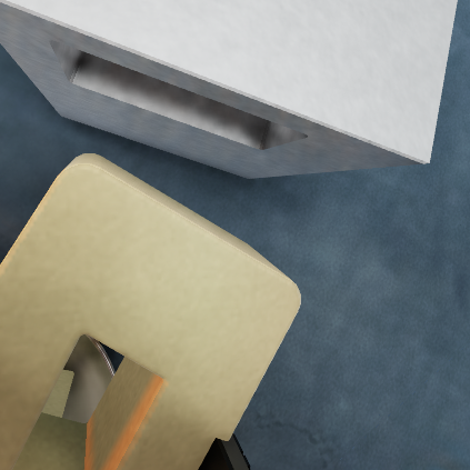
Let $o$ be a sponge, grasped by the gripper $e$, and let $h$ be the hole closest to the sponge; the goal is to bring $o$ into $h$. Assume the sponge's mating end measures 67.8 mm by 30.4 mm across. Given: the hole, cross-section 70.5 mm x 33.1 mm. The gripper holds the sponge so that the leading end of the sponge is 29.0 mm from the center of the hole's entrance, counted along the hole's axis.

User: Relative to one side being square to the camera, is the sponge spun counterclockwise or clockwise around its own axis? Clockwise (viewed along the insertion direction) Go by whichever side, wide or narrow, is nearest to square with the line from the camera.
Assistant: clockwise

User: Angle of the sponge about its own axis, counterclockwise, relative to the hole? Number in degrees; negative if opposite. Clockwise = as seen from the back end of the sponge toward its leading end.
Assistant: -7.0

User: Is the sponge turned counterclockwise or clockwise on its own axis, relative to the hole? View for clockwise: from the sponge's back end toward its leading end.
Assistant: clockwise

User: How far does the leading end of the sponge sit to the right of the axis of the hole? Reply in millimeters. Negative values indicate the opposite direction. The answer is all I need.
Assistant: 12.9

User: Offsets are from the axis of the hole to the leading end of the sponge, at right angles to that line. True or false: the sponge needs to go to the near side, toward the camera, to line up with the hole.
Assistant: False

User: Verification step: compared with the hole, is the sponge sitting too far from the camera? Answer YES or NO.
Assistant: NO

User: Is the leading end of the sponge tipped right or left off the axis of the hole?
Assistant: right

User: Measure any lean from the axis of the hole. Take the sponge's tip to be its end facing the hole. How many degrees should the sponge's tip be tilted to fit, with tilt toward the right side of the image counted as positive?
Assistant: -15.6°

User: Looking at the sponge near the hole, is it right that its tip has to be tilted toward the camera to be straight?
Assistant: No

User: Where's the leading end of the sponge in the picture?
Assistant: [192, 214]

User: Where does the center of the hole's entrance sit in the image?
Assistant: [178, 106]

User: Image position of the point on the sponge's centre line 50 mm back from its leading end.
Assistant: [86, 381]

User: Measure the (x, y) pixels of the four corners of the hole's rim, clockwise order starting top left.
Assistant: [47, 37], [311, 136], [261, 150], [69, 82]

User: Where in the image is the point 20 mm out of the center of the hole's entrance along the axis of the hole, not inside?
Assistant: [157, 170]

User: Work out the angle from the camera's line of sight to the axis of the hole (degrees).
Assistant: 73.7°

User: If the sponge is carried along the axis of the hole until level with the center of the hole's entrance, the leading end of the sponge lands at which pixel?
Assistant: [222, 114]
